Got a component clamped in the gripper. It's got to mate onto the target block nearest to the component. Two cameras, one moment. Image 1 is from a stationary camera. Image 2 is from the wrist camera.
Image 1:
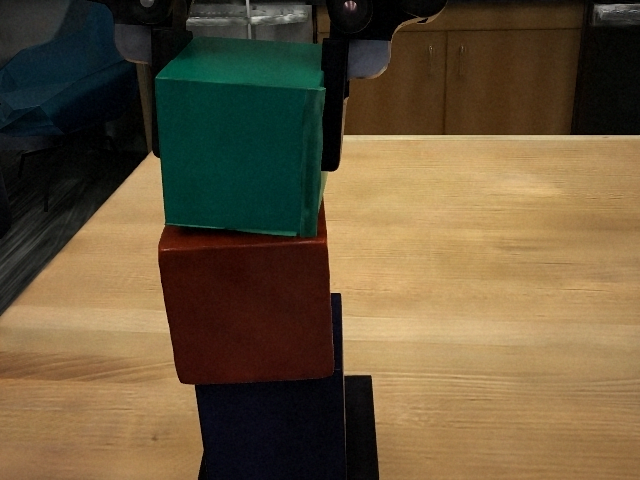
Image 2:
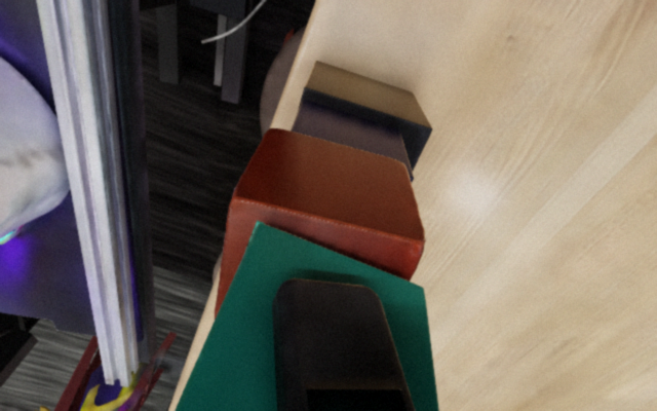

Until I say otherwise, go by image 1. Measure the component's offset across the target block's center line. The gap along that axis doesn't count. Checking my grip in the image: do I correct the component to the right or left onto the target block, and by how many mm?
Left, 2.5 mm

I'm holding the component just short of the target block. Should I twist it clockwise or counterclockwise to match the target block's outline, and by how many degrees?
Counterclockwise, 8 degrees.

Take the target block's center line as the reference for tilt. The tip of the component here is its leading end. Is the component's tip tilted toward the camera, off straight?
No.

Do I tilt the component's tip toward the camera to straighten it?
Yes.

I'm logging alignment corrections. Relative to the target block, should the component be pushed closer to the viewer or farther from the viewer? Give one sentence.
It should be pushed closer to the viewer.

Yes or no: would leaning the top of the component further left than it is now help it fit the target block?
yes

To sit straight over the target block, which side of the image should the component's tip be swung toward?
Right
